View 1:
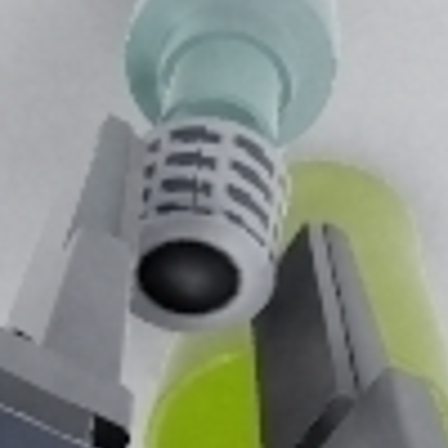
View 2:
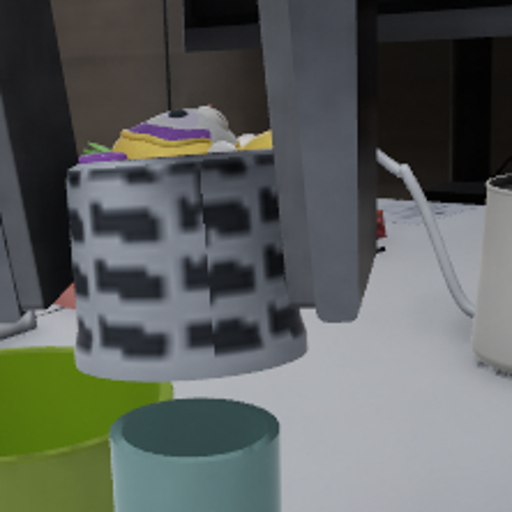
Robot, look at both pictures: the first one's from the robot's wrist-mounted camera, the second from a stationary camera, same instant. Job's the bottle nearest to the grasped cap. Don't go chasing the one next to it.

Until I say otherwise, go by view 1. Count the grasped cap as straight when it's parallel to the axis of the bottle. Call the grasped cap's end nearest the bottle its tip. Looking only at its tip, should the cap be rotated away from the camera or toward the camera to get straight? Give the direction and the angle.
Away from the camera, 6.1°

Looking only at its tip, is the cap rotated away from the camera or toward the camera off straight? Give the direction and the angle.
Toward the camera, 6.1°

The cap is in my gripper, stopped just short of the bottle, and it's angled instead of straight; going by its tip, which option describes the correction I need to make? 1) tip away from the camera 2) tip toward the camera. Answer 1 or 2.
1

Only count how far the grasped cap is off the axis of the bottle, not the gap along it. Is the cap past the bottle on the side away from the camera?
Yes

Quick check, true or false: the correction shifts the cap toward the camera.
True

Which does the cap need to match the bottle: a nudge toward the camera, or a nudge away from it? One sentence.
It needs a nudge toward the camera.
